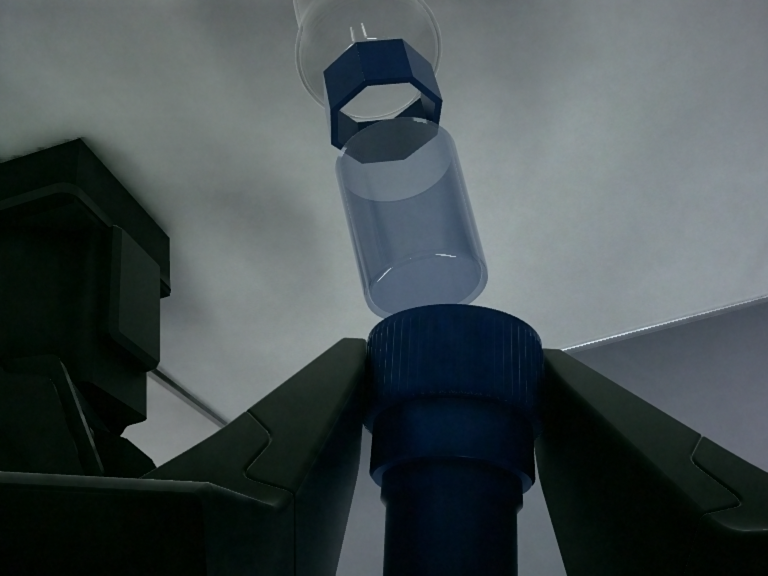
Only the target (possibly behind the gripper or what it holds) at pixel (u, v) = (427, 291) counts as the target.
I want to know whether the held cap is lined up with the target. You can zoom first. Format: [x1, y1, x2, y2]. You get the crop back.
[250, 116, 710, 576]
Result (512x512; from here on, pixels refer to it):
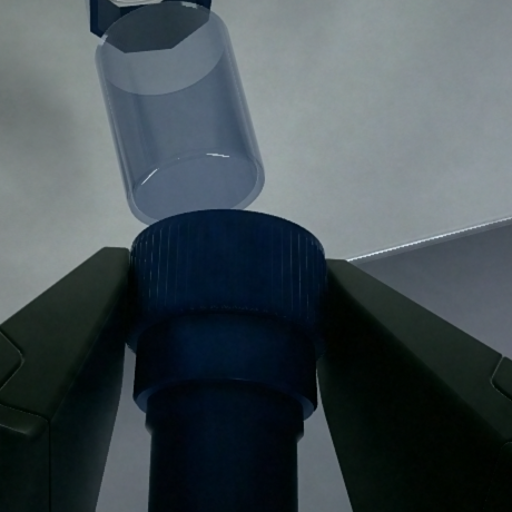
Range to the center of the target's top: 11.0 cm
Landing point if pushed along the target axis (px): (214, 209)

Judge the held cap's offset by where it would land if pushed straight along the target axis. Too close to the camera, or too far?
Too far.
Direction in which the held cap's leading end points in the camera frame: [0.07, -0.84, 0.53]
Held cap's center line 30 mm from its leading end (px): (223, 472)

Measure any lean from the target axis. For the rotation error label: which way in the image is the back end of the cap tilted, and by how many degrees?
Left, 14°
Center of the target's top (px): (197, 195)
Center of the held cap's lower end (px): (226, 256)
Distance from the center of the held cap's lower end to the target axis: 6 mm
